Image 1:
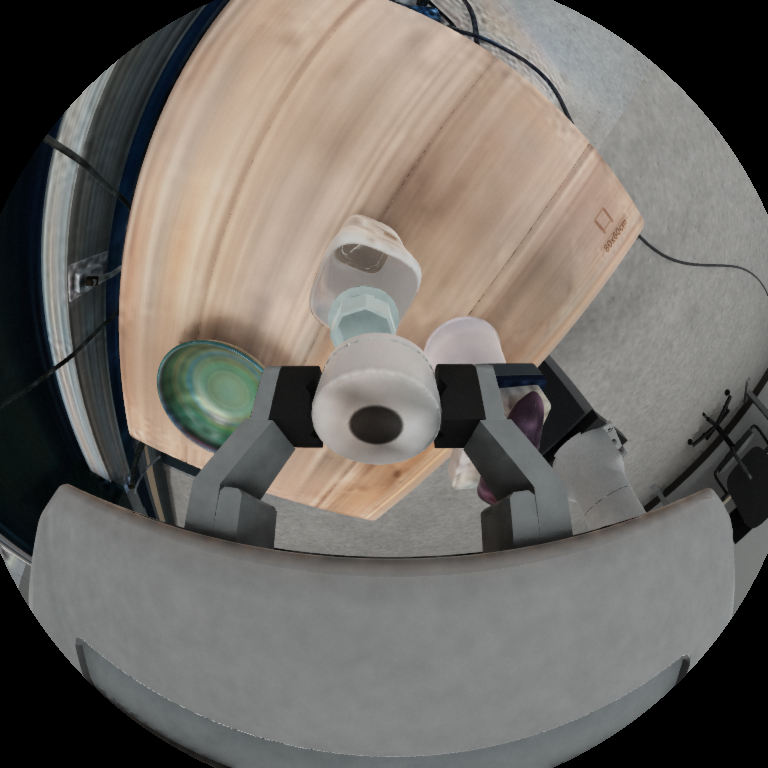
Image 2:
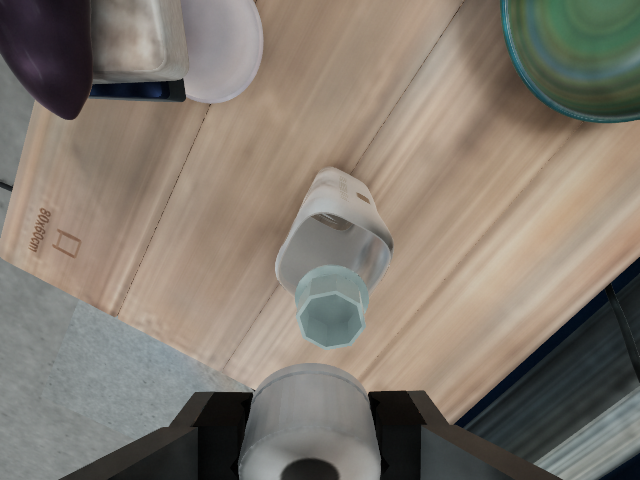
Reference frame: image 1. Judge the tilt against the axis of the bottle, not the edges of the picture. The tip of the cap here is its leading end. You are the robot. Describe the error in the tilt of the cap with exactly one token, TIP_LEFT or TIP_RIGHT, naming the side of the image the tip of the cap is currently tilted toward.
TIP_RIGHT
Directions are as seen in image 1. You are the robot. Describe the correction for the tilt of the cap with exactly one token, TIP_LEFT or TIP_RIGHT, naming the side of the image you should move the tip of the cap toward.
TIP_LEFT
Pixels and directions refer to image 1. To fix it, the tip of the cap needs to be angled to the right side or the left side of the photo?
It needs to be angled to the left side.
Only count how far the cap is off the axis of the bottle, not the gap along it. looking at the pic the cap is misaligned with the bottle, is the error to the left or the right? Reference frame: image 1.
to the right
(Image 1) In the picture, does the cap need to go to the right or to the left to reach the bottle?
It needs to go to the left.
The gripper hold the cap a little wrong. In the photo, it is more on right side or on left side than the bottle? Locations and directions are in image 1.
Right side
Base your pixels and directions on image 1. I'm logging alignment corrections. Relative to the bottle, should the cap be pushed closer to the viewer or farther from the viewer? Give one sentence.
It should be pushed farther from the viewer.
